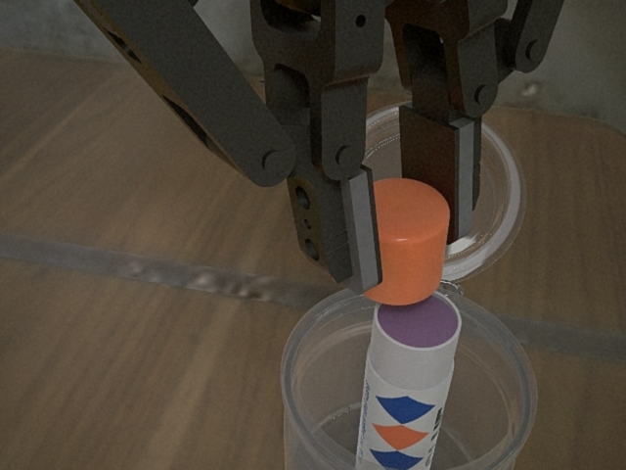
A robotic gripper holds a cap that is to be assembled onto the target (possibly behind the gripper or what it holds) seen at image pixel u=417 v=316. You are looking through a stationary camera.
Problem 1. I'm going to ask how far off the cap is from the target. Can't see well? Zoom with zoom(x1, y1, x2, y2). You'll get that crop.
zoom(270, 160, 500, 390)
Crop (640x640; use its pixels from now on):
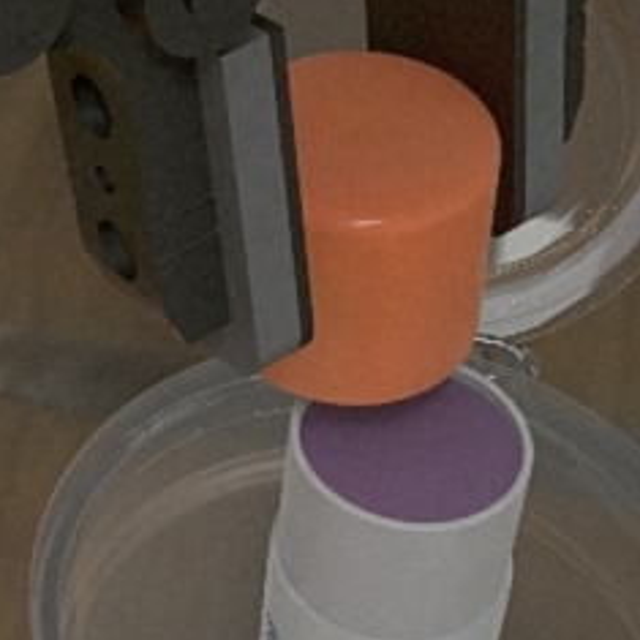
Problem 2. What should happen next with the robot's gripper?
Swing the cap's back end 2° right and 3° to the far side, pivoting on its lower end. Shift the cap 8.2 mm right and 10.7 mm to the near side. Then slide it straight on.
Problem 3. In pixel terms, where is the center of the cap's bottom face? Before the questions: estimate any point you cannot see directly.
x=348, y=308
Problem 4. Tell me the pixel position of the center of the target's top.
x=410, y=435
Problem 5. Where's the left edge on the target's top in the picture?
x=289, y=415
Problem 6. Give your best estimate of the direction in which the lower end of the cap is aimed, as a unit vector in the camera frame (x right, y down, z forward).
[0.03, 0.73, 0.68]
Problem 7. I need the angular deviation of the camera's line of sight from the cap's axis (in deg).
44°
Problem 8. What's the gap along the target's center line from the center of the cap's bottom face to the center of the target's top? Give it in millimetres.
6.3 mm
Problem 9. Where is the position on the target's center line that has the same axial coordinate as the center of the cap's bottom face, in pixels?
x=417, y=392
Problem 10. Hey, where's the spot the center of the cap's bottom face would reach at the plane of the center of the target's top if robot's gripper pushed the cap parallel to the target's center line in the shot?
x=343, y=351
